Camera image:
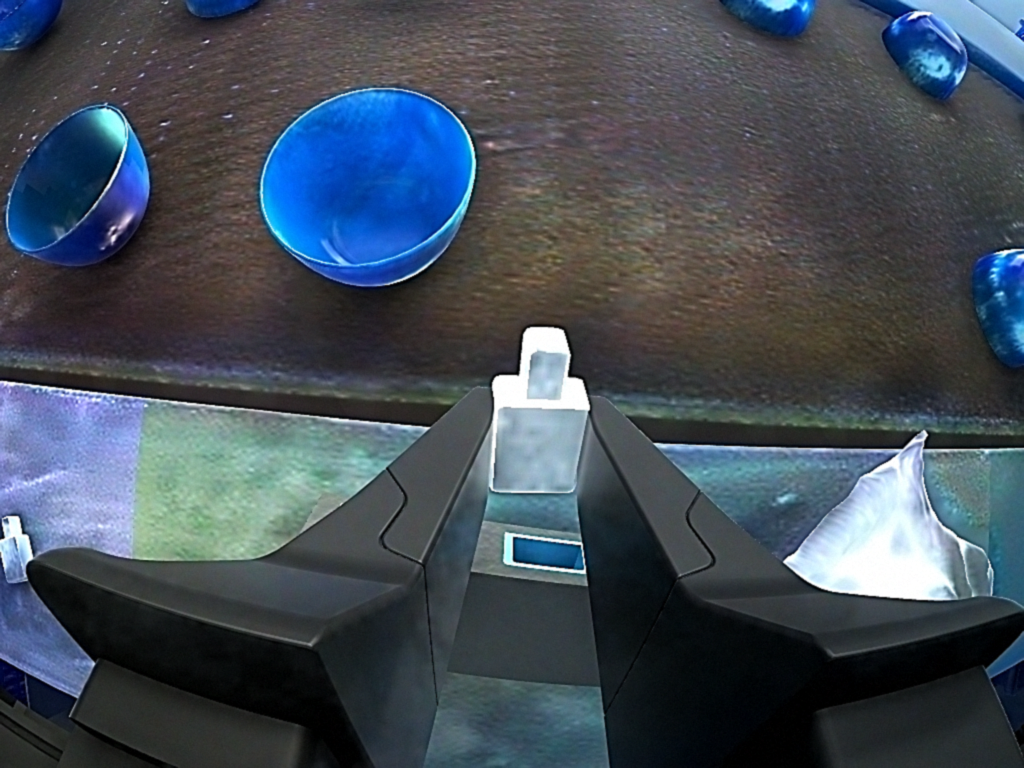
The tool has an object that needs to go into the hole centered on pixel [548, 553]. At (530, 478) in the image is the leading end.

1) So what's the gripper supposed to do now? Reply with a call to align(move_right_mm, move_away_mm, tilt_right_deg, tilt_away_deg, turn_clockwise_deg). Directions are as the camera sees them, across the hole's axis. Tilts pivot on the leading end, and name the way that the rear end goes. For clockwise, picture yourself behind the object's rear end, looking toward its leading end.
align(8.0, 13.3, 3, 11, 5)
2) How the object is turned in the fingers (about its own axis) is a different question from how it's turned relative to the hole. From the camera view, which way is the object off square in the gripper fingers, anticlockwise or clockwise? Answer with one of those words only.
anticlockwise
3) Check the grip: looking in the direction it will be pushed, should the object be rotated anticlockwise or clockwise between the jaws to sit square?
It should be rotated clockwise between the jaws.
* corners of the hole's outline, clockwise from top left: (513, 536), (581, 545), (584, 570), (512, 562)
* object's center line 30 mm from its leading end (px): (546, 349)
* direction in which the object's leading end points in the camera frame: [-0.07, 0.84, 0.54]
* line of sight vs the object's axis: 47 degrees
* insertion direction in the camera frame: [-0.17, 0.91, 0.38]
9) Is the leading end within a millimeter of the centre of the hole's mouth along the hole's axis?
no
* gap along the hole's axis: 0.0293 m
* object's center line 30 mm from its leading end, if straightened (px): (561, 339)
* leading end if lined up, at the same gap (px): (574, 456)
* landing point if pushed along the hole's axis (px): (507, 580)
